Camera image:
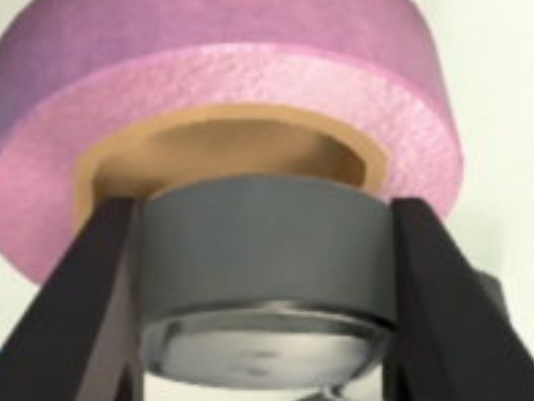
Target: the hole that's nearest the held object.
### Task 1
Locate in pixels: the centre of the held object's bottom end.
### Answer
(263, 228)
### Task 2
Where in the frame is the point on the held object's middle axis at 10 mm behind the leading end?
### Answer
(263, 325)
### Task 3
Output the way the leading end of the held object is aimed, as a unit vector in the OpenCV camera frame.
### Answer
[0.01, -0.93, 0.37]
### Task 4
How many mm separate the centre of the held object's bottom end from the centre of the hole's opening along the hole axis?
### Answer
3.8 mm
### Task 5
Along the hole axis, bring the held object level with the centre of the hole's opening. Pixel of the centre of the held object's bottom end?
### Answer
(259, 196)
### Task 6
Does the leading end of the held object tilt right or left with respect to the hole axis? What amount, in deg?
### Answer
Right, 6°
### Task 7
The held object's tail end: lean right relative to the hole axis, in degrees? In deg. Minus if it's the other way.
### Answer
-6
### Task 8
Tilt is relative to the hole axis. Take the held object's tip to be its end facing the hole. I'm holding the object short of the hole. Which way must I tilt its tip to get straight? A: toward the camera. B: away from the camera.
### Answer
B
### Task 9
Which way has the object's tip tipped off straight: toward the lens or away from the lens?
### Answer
Toward the lens, by 10°.
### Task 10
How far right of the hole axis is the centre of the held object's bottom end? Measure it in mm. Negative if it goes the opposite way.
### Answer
+3.6
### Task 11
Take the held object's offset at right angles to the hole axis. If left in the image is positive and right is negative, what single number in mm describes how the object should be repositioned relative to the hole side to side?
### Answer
+3.6 mm
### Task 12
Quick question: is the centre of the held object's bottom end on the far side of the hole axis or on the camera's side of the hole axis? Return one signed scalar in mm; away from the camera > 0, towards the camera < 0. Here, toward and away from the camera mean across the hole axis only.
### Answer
-2.2
